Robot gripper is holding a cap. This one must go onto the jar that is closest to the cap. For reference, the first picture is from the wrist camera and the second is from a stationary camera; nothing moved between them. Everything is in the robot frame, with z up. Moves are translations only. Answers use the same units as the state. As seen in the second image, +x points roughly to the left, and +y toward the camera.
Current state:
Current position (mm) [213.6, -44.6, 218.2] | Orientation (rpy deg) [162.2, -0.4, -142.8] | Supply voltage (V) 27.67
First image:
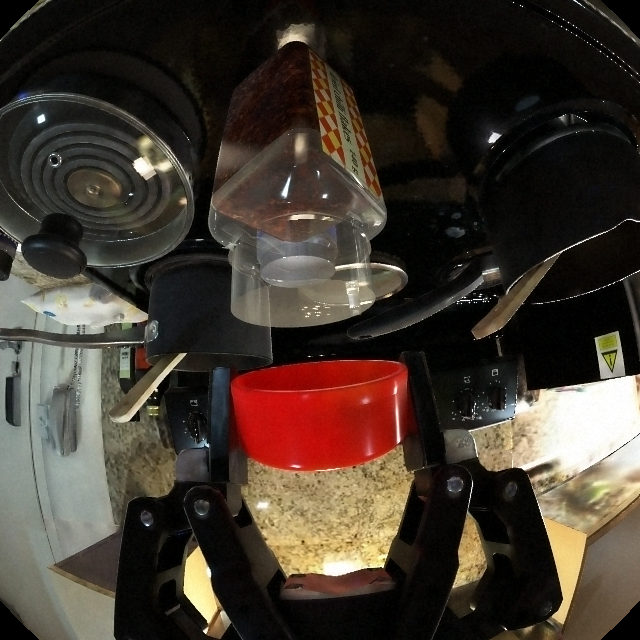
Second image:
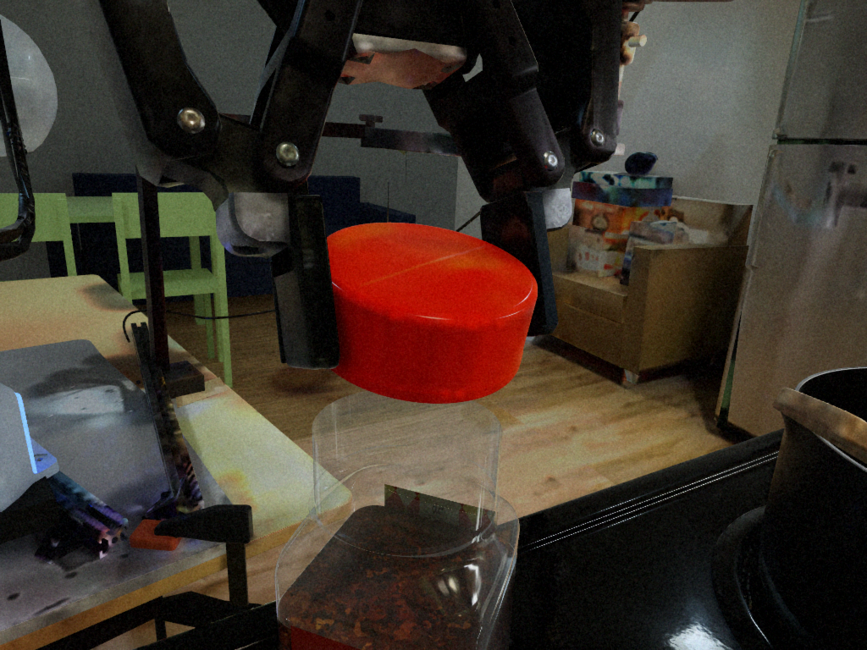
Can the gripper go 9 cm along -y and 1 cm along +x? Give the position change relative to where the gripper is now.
[10.0, -90.0, 0.0]

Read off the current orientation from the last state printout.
[162.2, -0.4, -142.8]

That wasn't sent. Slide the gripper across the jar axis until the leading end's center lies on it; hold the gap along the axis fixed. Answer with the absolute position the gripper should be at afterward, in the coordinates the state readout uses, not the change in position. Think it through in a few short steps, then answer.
Now at [213.6, -44.6, 218.2]
Move by [0.5, 4.8, 0.0]
x: 213.6 + 0.5 = 214.1
y: -44.6 + 4.8 = -39.8
z: 218.2 + 0.0 = 218.2
Final answer: [214.1, -39.8, 218.2]
